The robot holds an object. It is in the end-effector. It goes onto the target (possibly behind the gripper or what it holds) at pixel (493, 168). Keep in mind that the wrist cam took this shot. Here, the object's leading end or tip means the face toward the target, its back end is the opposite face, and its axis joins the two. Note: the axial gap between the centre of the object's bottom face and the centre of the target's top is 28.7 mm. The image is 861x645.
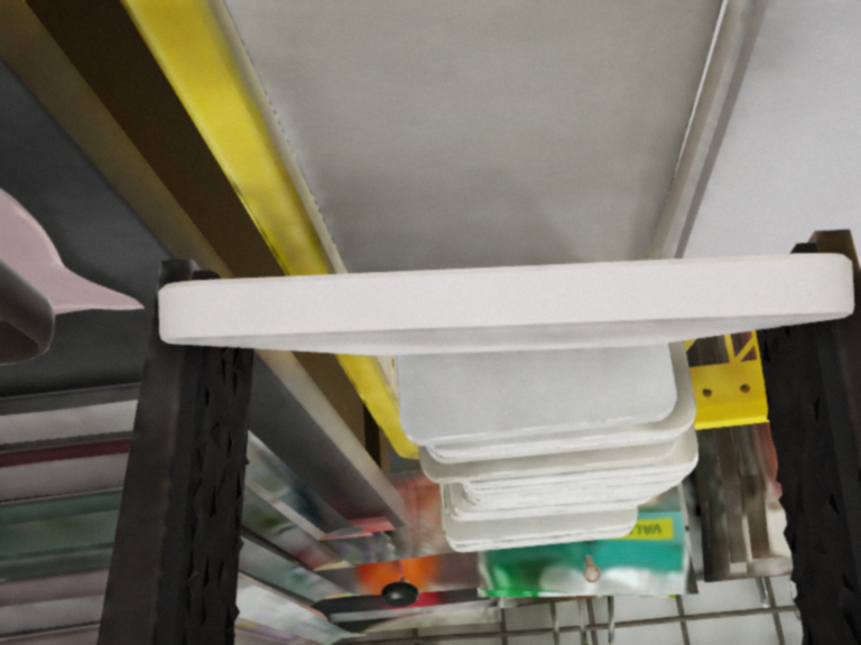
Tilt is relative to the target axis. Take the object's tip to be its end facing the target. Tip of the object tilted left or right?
Right
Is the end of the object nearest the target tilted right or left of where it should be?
right
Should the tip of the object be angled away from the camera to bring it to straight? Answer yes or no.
yes
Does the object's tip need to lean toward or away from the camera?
It needs to lean away from the camera.
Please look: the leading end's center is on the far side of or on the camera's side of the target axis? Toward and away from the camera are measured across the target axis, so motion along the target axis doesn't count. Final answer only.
Far side
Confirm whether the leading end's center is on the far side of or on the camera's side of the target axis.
Far side
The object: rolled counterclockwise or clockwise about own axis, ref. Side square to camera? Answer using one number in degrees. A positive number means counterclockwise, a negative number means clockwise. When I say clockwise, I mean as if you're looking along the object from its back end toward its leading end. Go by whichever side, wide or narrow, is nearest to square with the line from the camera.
1
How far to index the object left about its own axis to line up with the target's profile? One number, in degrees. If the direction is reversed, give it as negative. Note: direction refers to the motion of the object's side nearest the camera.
-1
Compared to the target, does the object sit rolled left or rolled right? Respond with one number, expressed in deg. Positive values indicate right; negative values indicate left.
-1
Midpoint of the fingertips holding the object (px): x=498, y=290
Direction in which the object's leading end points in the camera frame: [-0.03, -1.00, 0.05]
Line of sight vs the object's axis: 87°
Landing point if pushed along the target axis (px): x=487, y=177
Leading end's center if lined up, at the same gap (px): x=509, y=304
